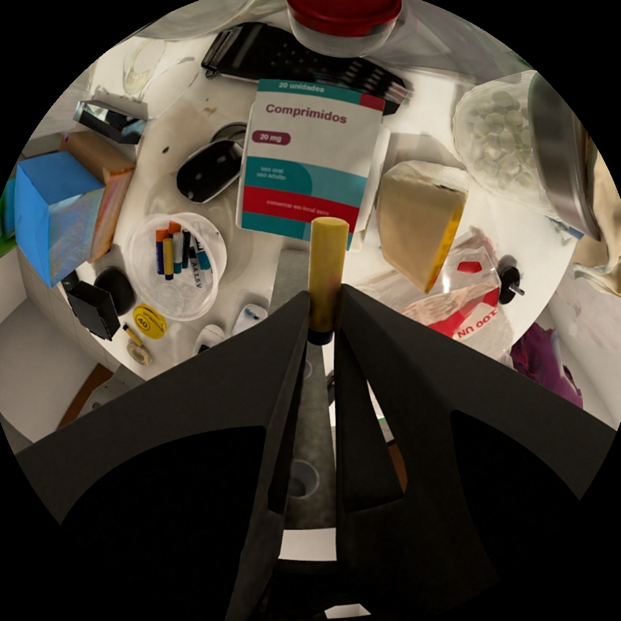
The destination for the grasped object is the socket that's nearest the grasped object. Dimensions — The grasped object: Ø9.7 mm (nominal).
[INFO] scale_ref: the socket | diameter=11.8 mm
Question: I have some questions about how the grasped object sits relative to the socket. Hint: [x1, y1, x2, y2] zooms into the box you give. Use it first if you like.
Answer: [220, 260, 400, 440]
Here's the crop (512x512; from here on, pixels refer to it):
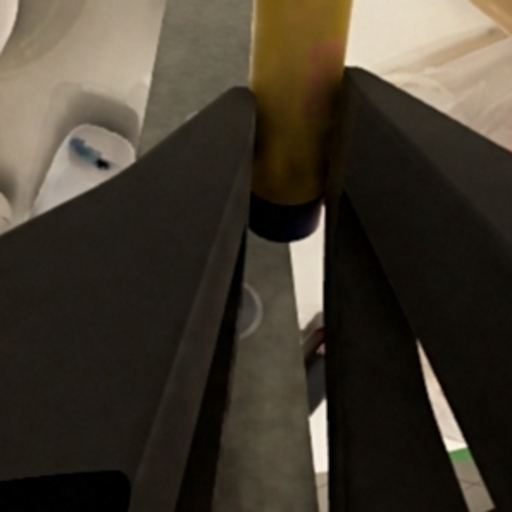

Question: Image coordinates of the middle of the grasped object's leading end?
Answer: [280, 226]

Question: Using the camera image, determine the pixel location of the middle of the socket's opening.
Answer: [216, 306]

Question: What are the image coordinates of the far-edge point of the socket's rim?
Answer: [223, 277]

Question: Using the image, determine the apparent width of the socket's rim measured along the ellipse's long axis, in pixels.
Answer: 82 px

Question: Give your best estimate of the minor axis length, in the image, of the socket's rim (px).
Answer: 62 px

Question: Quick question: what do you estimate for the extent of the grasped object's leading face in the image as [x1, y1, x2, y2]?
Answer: [245, 202, 315, 251]

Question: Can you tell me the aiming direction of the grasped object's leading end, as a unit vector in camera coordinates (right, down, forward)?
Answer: [-0.05, 0.80, 0.60]

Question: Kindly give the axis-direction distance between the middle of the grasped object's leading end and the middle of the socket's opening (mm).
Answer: 18 mm

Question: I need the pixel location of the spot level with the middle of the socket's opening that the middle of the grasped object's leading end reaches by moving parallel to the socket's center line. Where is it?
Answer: [258, 316]

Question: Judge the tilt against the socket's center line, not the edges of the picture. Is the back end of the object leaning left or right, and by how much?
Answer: Left, 5°

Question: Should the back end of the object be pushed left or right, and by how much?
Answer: Right, 5°

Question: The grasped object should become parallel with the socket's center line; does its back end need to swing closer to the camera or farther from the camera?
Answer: Farther

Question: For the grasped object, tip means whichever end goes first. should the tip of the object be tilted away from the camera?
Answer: no

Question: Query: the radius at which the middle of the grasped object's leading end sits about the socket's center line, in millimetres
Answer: 6 mm
